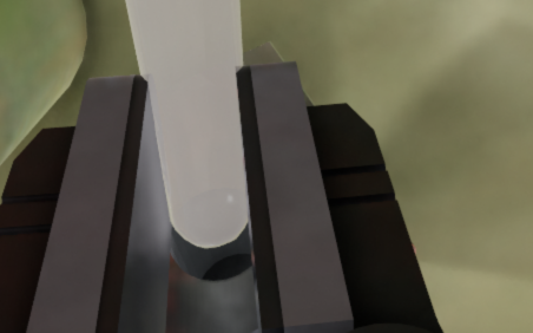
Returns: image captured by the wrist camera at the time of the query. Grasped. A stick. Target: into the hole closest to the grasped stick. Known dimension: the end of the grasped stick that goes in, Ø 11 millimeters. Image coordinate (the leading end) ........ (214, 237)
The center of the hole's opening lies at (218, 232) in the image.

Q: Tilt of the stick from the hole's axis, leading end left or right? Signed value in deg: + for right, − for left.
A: -9.6
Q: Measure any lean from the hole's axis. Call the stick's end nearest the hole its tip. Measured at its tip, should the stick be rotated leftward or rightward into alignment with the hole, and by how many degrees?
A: Rightward, 9.6°
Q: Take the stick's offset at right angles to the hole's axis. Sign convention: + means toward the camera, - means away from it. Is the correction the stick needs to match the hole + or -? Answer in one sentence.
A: The correction is -.
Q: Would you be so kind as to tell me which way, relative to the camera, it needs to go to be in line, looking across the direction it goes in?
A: Away from the camera
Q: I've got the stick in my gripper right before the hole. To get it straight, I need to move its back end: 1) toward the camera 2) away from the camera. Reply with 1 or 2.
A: 1
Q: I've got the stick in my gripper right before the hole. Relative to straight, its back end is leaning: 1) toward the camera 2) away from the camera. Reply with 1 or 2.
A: 2
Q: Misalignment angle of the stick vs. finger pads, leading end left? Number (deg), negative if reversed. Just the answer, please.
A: -0.7
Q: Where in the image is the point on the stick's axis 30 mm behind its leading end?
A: (187, 16)
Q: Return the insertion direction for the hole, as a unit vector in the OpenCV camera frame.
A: [0.12, 0.66, 0.74]
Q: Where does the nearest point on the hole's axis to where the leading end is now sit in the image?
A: (209, 207)
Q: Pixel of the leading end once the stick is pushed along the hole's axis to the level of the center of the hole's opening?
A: (223, 261)
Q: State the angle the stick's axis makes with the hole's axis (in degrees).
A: 21.6°
